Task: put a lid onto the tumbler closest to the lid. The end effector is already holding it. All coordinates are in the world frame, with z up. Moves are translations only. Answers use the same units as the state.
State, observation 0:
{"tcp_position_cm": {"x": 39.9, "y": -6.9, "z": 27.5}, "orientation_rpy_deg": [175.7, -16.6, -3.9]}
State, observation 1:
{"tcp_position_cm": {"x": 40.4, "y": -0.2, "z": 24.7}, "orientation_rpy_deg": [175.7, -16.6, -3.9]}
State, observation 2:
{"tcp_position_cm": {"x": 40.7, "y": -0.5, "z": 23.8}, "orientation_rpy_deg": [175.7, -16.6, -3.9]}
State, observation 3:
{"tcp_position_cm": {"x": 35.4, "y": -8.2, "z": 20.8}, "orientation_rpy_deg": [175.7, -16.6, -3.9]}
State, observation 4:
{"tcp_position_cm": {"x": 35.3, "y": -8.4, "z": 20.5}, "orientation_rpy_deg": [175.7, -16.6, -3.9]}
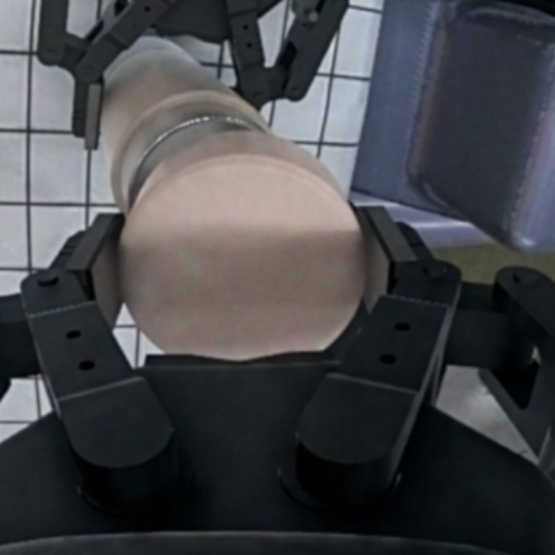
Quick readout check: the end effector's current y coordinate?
-8.4
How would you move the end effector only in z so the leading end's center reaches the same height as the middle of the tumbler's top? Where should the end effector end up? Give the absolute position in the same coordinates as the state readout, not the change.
{"x": 35.3, "y": -8.4, "z": 17.6}
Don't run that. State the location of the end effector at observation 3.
{"x": 35.4, "y": -8.2, "z": 20.8}
